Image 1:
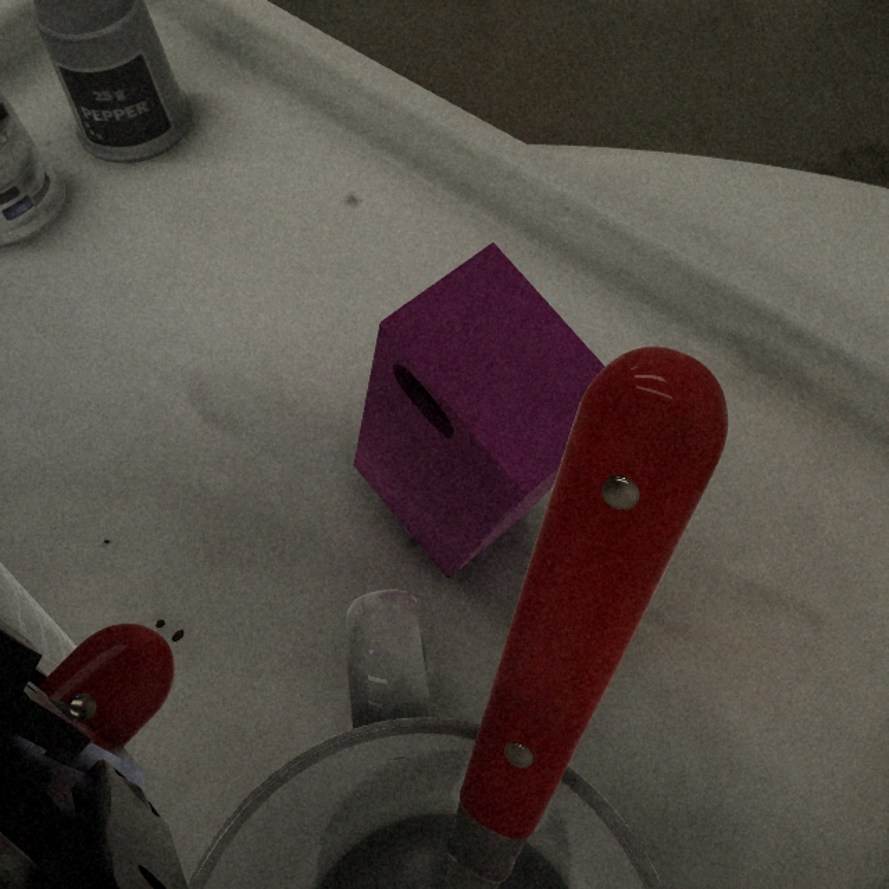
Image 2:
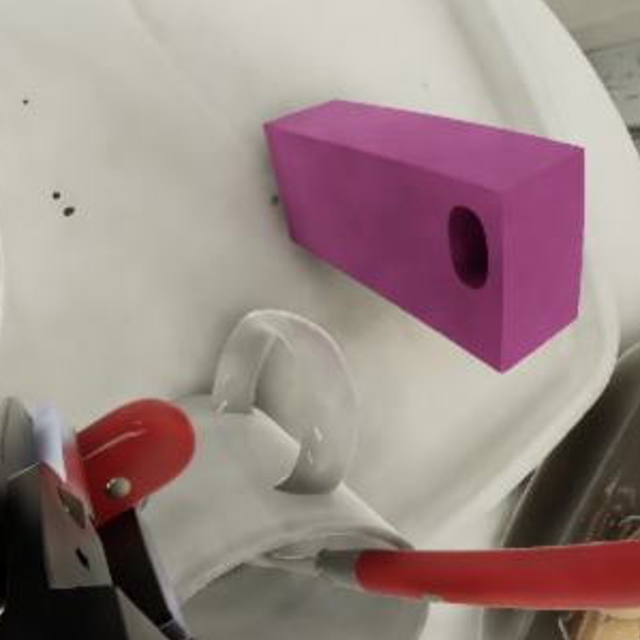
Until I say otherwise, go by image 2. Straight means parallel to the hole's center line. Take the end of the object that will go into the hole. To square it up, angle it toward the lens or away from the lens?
Away from the lens
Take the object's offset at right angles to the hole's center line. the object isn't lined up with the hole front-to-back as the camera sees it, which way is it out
back, away from the camera
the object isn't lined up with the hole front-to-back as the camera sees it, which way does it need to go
forward, toward the camera
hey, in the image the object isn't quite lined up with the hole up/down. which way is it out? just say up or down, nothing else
down
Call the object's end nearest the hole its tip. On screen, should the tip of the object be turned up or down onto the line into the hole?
down
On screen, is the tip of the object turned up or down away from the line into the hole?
up
